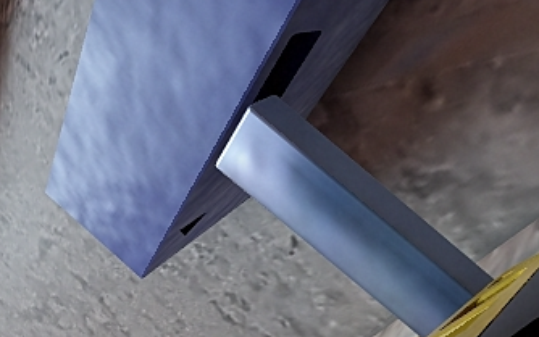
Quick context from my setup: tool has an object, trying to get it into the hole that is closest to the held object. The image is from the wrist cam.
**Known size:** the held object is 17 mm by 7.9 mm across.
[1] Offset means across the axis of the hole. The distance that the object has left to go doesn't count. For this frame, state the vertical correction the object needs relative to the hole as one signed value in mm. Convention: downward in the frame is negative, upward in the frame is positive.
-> +14 mm
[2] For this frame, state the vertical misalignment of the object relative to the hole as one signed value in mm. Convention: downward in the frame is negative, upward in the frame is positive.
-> -14 mm
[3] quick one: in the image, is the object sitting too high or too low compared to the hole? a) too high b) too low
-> b
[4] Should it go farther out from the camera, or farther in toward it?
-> Farther out from the camera, 5 mm.
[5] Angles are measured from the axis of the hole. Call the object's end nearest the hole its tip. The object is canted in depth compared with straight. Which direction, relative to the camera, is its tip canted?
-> Toward the camera
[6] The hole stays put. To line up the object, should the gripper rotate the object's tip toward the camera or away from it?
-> Rotate the tip 2.0° away from the camera.
